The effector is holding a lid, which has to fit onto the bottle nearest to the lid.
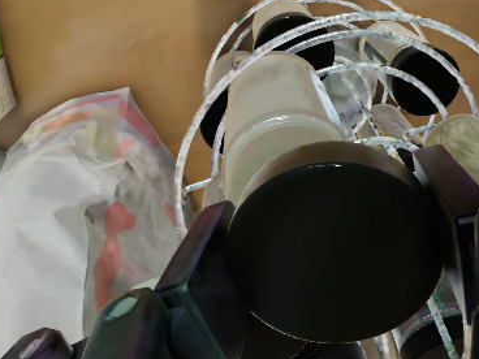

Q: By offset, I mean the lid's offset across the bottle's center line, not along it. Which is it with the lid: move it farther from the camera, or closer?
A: Move it farther from the camera, 7.4 mm.
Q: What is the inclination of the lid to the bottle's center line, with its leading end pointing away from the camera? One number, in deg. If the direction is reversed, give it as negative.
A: 10
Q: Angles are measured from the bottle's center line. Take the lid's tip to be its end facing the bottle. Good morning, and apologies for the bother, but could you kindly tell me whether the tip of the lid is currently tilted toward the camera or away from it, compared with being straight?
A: Away
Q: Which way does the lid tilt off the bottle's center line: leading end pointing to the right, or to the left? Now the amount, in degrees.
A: right, 9 degrees
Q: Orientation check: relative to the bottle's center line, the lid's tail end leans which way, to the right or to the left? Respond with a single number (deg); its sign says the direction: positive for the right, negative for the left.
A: -9
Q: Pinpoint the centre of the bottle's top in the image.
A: (291, 180)
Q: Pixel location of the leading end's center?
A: (334, 235)
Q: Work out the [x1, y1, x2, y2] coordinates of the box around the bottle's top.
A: [222, 116, 358, 233]
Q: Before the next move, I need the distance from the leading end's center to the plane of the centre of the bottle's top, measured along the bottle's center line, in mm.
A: 38.0 mm
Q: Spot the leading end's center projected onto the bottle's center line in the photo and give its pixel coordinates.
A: (308, 266)
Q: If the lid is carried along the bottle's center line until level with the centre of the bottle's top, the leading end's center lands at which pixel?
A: (310, 154)
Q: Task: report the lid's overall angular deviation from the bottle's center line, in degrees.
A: 13 degrees
